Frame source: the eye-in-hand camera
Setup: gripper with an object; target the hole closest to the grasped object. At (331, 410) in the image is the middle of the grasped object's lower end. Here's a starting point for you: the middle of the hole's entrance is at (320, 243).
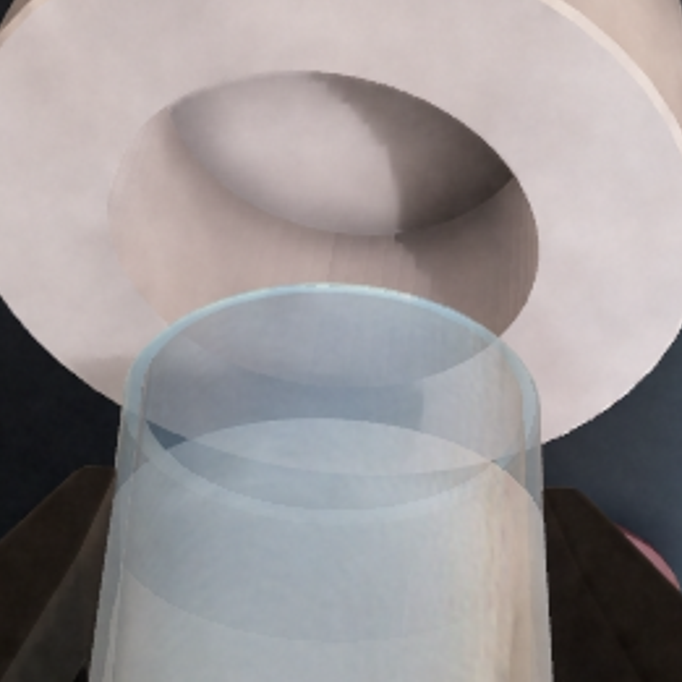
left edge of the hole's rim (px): (106, 203)
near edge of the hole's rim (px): (348, 75)
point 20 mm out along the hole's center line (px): (284, 424)
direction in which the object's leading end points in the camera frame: [0.02, -0.67, 0.74]
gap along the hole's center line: 12.2 mm
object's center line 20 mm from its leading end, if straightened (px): (295, 625)
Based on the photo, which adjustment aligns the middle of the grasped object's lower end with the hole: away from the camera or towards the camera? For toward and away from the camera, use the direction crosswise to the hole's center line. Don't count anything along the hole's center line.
towards
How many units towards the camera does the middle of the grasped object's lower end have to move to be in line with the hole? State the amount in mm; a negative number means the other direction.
7.2
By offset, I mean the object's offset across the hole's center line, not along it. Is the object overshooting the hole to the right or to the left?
right
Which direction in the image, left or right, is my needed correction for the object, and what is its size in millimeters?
Left, 3.6 mm
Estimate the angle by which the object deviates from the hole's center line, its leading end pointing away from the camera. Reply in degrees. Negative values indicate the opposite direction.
-5
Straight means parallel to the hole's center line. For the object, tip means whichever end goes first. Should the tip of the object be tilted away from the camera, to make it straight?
Yes
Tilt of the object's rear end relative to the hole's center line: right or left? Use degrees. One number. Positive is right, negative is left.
6
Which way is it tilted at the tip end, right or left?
left
